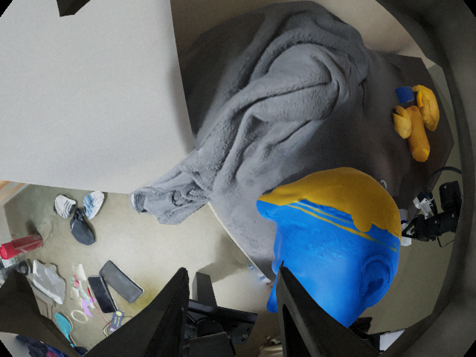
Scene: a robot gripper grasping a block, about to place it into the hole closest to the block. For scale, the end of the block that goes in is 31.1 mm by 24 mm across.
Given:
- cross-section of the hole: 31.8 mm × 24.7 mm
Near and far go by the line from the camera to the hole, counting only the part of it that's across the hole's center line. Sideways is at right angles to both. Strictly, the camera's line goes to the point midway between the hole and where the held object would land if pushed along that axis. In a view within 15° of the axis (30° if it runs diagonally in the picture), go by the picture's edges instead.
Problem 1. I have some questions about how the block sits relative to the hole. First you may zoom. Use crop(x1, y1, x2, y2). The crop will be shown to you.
crop(340, 170, 440, 270)
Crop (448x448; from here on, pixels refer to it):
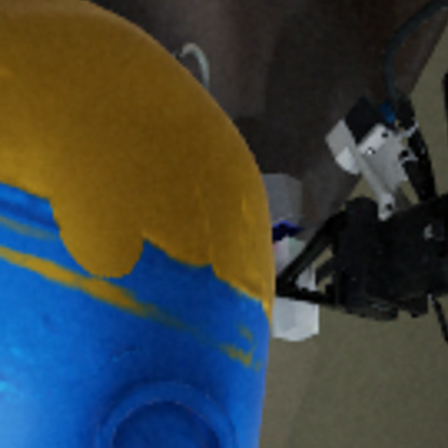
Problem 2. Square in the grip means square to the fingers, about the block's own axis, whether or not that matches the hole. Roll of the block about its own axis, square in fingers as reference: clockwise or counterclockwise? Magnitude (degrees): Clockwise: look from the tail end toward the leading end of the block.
Hard to tell from this view: somewhere between 15.0° clockwise and 25.0° counterclockwise. A closer look or another angle would help.
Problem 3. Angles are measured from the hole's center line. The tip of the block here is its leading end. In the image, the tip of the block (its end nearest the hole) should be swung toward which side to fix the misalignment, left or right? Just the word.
left
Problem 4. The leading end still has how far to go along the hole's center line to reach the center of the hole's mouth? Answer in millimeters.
Can't tell exactly at this size: roughly 0 to 50 mm. A closer look would help.
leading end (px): (288, 246)
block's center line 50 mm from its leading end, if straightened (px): (301, 310)
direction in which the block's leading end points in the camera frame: [0.28, -0.82, 0.50]
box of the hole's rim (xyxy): [256, 222, 300, 243]
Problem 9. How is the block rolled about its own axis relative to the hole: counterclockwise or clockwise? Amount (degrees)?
Unclear from this view: somewhere between 16.0° clockwise and 24.0° counterclockwise. I'd look again from closer, or from another side.
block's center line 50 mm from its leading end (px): (292, 311)
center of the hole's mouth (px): (278, 233)
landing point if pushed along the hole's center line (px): (285, 230)
